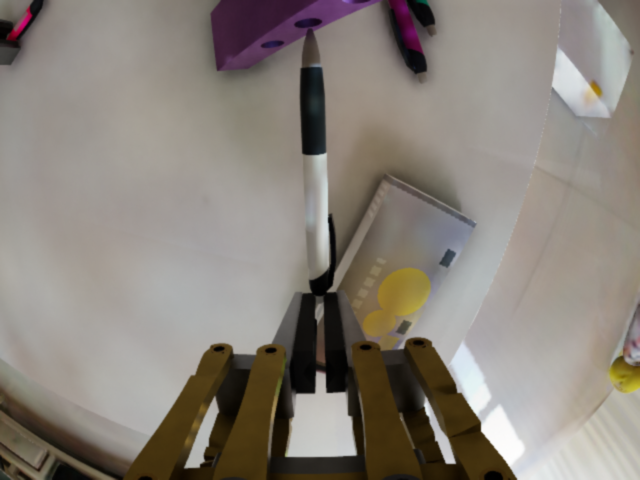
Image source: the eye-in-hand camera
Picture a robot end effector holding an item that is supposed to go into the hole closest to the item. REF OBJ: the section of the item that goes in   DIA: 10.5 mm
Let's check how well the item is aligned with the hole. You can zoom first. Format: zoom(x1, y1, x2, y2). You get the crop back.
zoom(260, 0, 400, 140)
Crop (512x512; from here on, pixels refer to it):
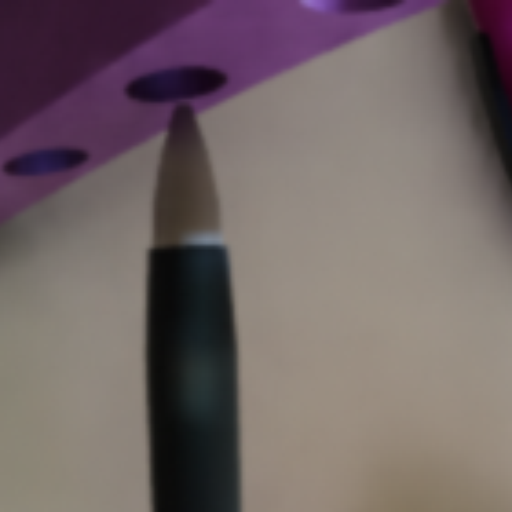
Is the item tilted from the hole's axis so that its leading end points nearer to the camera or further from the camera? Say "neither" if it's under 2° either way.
Nearer
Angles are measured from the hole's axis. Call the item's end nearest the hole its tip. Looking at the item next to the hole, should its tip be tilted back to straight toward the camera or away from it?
Its tip should be tilted back away from the camera.
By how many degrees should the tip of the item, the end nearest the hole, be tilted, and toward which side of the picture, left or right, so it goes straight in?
6° to the left
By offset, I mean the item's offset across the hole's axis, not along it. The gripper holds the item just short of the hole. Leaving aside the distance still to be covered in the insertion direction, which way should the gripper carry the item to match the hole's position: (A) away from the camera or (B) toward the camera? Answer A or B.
A
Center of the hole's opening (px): (176,85)
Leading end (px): (182,104)
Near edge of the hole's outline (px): (173,68)
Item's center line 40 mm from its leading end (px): (194,435)
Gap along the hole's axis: 3.7 mm
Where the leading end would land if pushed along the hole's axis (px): (178,75)
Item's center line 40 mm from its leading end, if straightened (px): (230,434)
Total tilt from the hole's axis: 10°
